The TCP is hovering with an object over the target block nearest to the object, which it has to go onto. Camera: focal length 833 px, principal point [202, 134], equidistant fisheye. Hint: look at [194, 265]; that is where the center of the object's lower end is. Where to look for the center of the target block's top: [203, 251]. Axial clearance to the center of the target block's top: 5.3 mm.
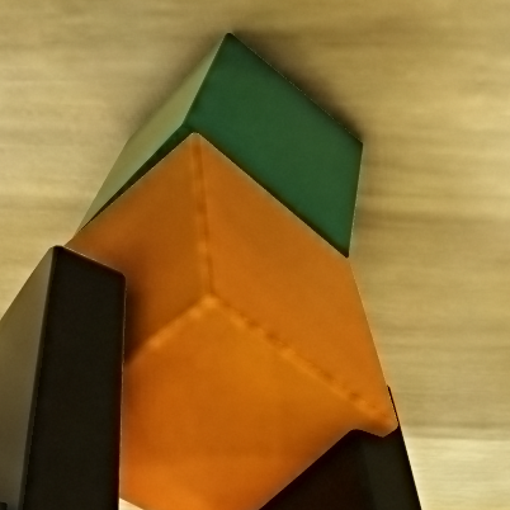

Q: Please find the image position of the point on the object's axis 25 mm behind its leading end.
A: [207, 437]
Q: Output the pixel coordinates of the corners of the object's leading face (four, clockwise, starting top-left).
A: [34, 268], [194, 127], [351, 260], [194, 374]
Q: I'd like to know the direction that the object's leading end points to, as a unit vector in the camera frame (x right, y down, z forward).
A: [-0.06, -0.52, 0.85]
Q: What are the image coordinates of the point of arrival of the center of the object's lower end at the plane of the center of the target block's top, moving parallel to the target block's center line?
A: [204, 237]
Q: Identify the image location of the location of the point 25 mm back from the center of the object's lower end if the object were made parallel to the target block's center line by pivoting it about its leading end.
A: [132, 434]
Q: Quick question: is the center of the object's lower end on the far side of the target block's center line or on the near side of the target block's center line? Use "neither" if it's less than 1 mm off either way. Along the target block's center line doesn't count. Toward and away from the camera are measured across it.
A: near side
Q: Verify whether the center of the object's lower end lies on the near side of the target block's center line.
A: yes
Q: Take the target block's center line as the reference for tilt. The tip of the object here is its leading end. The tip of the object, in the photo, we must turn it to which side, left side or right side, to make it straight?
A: right
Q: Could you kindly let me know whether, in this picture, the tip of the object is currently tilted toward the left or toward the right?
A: The tip is tilted toward the left.
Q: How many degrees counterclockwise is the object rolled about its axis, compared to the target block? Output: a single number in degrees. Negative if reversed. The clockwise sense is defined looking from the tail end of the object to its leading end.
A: -8
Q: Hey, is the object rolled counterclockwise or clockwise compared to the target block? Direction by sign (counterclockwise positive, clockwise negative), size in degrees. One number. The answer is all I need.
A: -8
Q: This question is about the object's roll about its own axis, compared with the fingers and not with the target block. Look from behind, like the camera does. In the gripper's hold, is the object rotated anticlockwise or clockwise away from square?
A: It's rotated clockwise by 13 degrees.
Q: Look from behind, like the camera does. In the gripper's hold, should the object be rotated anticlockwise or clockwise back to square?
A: It should be rotated anticlockwise by 13 degrees.
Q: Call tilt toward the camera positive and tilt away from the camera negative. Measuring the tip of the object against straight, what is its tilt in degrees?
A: -5°
